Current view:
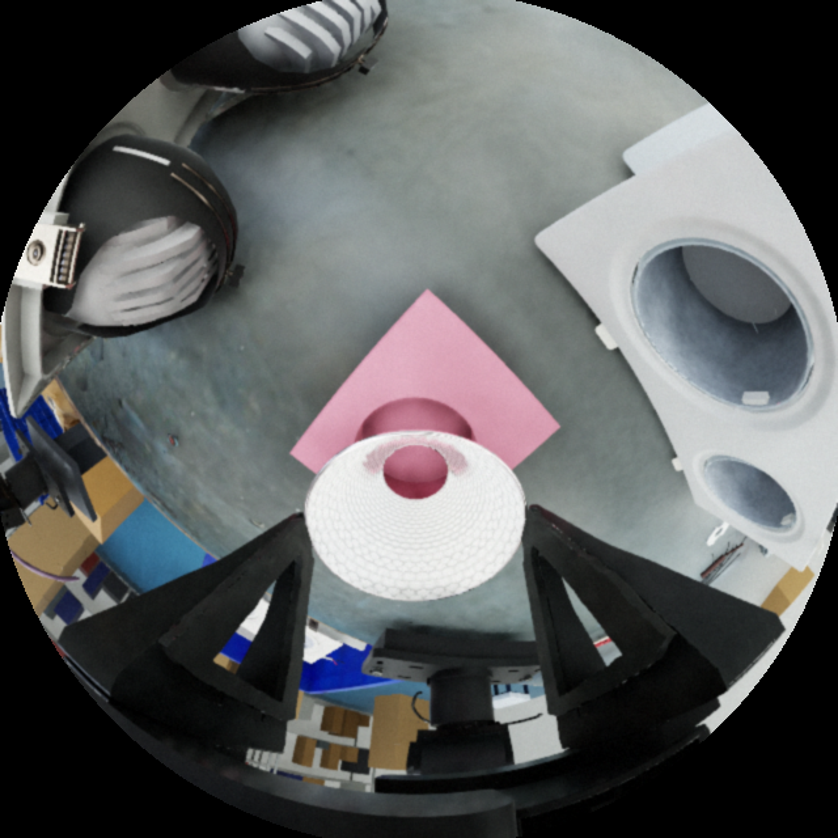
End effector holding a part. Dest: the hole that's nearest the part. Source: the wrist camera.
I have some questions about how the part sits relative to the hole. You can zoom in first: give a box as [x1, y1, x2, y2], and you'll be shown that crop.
[280, 350, 520, 590]
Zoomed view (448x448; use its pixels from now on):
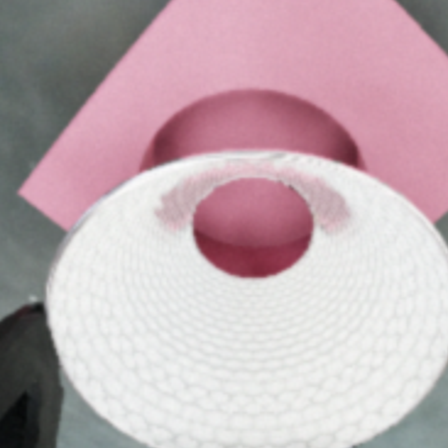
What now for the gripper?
Swing the part's tail end 3.6° to the far side, pivoting on its leading end. Shift the part 6.6 mm to the near side. Then guide it straight in.
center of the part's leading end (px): [253, 229]
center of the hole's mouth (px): [252, 198]
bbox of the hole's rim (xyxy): [138, 88, 368, 288]
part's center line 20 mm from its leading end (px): [253, 279]
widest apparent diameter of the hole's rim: 231 px
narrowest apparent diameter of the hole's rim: 198 px
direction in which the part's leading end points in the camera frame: [-0.01, -0.34, 0.94]
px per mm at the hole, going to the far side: 3.7
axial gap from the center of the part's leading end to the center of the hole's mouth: 2.8 mm
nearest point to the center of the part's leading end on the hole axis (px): [252, 205]
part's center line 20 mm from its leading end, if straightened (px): [250, 283]
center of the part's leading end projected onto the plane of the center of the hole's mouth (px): [253, 223]
